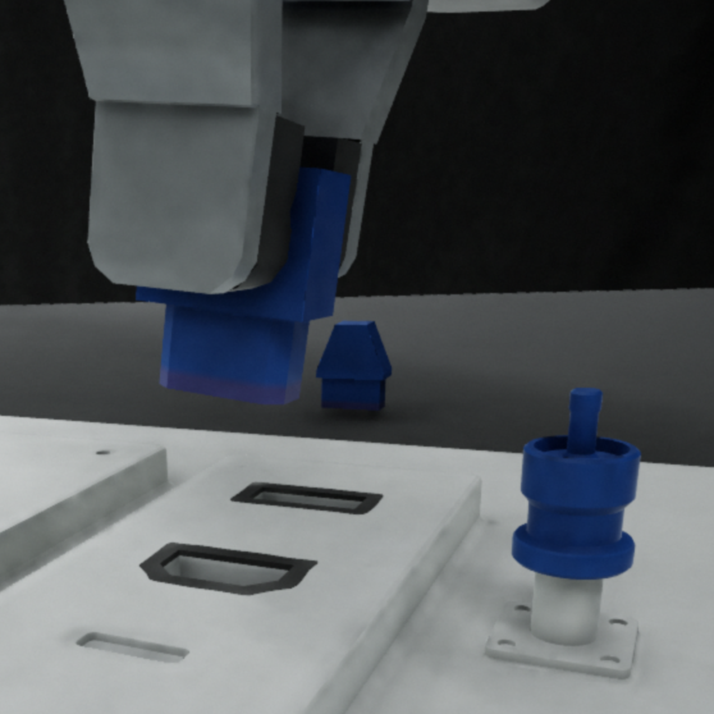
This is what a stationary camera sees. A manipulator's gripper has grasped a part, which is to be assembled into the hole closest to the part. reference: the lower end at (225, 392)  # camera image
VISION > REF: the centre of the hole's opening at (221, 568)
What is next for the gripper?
Tilt the part's upper end 7° to the left, pivoting on its lower end. Move the part 0.11 cm to the left and 0.93 cm further from the camera. Then slide it straight in.
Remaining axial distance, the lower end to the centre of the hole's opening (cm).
2.72 cm
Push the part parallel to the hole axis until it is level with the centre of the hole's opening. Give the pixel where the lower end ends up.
(229, 593)
